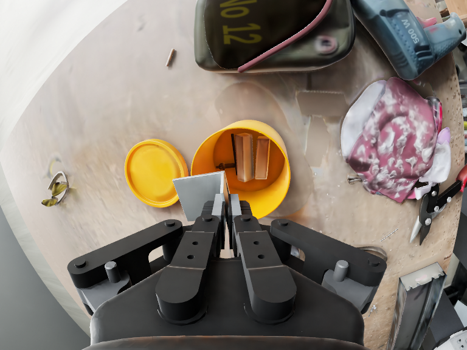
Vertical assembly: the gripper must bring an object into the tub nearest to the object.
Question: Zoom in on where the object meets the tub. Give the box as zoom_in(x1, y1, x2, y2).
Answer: zoom_in(150, 60, 340, 250)
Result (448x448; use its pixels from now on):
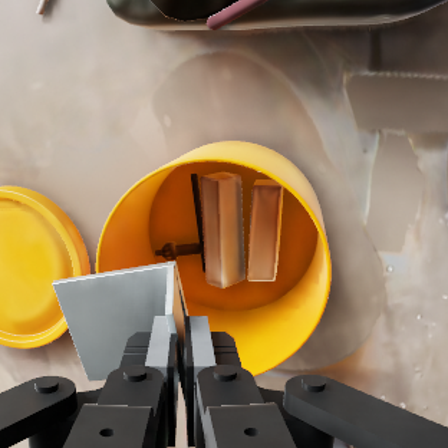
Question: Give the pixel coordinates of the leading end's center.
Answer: (128, 324)
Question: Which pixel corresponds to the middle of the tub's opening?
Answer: (210, 278)
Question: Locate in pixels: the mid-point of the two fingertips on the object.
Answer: (180, 356)
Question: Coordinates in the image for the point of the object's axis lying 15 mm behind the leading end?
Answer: (123, 348)
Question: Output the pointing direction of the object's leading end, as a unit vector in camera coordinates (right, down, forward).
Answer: [-0.01, -0.39, 0.92]
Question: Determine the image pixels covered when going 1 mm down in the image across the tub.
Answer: 2.0
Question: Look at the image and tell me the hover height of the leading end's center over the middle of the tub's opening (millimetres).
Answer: 80
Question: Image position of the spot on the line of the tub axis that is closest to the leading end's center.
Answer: (168, 360)
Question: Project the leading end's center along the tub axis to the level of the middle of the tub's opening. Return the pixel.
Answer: (182, 252)
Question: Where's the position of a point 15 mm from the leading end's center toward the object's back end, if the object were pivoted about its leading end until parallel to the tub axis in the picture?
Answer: (113, 345)
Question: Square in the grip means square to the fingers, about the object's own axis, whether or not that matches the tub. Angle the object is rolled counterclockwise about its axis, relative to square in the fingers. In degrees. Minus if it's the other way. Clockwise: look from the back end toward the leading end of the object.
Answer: 12
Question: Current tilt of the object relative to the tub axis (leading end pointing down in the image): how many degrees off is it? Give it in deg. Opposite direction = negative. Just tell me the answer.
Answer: -3
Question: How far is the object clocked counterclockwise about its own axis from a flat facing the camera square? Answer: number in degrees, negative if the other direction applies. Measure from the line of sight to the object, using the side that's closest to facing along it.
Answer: 25
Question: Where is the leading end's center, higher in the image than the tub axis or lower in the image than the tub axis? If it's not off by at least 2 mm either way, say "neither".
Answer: higher
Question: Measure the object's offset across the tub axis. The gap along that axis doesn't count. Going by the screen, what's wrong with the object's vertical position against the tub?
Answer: It's high
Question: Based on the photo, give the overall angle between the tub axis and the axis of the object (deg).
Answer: 12
